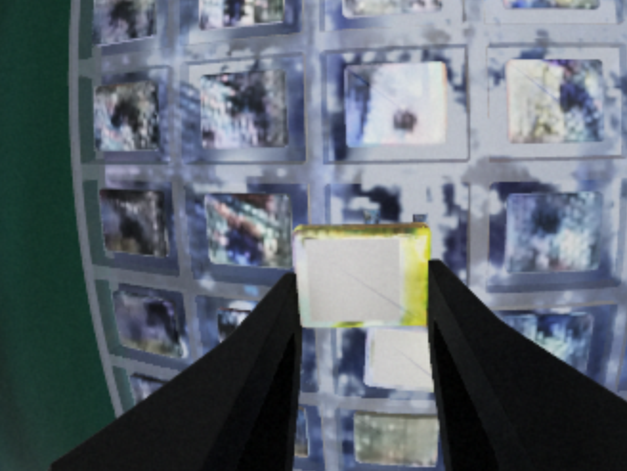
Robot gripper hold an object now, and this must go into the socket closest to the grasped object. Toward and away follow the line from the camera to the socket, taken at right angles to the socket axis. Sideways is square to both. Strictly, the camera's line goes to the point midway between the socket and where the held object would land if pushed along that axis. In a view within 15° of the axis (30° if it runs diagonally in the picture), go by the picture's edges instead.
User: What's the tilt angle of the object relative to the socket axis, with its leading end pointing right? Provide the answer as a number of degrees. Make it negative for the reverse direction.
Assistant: -11.2
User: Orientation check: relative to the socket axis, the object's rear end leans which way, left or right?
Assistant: right
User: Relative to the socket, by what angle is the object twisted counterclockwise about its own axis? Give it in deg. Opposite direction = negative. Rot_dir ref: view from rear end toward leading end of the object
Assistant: -0.6
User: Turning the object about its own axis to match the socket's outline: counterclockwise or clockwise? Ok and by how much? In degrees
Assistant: 0.6 degrees counterclockwise
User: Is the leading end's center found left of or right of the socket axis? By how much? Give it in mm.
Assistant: 5 mm left
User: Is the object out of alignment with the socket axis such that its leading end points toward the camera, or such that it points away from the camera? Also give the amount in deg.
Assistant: 0.9 degrees toward
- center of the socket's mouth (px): (397, 240)
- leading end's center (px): (362, 272)
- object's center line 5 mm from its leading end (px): (362, 281)
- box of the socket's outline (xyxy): [323, 182, 471, 294]
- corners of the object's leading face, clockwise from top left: (293, 223), (429, 220), (426, 316), (300, 318)
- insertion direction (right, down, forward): [0.19, -0.05, 0.98]
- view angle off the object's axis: 24.7 degrees
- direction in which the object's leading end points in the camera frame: [0.02, -0.14, 0.99]
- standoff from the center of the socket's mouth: 35 mm
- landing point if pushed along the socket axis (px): (381, 236)
